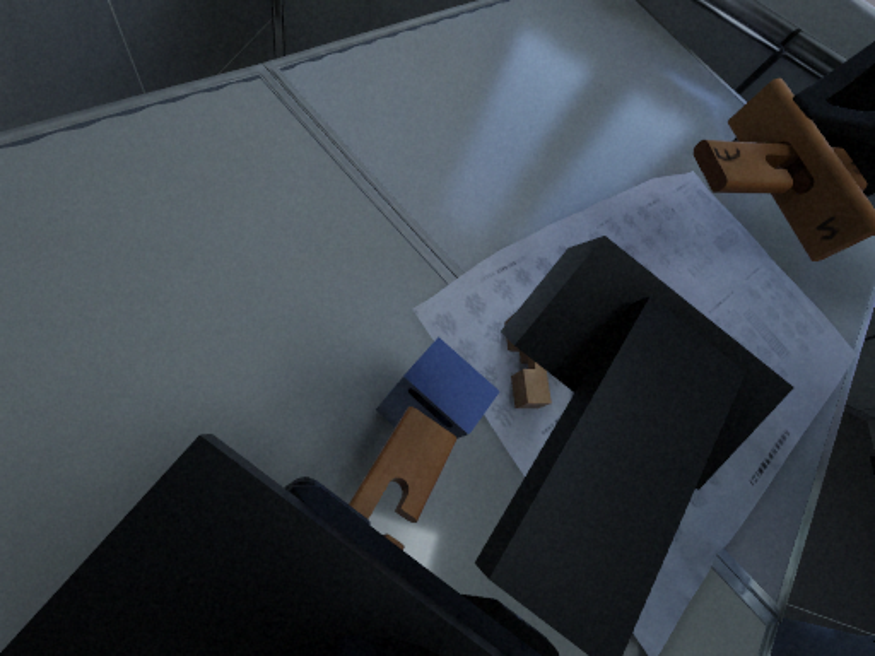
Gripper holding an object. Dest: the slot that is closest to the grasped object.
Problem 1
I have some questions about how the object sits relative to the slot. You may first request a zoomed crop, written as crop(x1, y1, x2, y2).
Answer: crop(280, 320, 520, 560)
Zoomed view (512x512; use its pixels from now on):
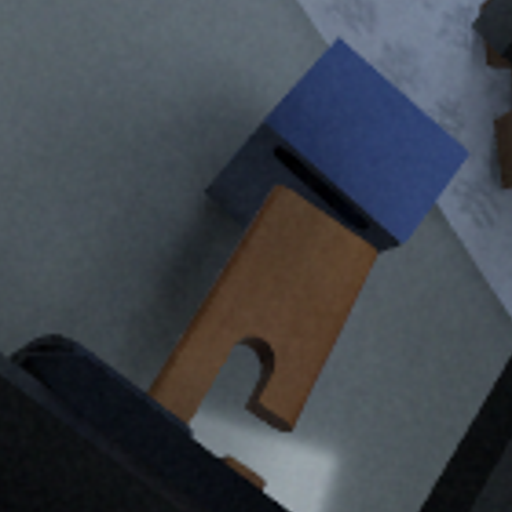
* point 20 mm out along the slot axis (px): [266, 254]
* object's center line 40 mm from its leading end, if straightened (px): [204, 374]
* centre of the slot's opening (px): [320, 188]
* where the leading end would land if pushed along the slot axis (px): [344, 197]
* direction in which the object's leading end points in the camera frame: [0.43, -0.64, 0.63]
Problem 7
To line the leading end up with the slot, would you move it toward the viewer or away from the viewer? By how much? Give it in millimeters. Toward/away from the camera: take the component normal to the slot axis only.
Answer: Hard to tell from this view: somewhere between 2 mm toward and 9 mm away. I'd look again from closer, or from another side.
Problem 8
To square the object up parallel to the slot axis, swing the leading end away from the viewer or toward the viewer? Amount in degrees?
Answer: toward, 9°
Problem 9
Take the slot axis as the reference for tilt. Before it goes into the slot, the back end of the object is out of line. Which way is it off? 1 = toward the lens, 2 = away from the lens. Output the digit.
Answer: 1
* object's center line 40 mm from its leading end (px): [233, 387]
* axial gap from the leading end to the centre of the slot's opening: 8 mm
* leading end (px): [323, 223]
